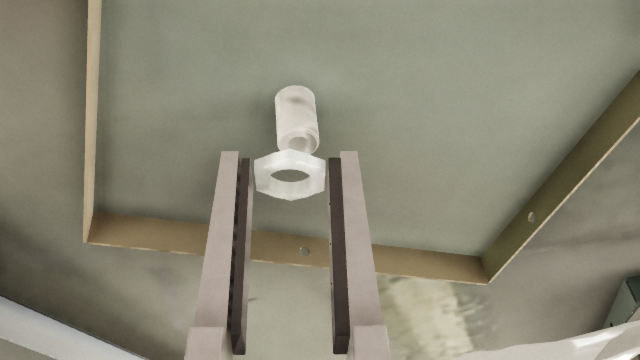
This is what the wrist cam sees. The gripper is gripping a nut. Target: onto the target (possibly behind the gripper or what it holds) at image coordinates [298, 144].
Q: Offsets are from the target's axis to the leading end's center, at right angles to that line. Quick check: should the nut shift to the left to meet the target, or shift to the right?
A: It should shift to the right.

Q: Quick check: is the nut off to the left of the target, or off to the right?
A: It's off to the left.

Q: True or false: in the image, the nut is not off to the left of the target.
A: False

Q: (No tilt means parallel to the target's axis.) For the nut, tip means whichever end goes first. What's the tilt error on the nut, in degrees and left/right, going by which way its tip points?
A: 4.2° right

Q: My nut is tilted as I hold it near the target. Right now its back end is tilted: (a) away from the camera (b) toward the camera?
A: a

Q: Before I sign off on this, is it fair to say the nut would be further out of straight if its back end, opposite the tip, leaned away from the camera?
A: Yes

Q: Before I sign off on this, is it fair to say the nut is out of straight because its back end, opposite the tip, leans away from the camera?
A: Yes
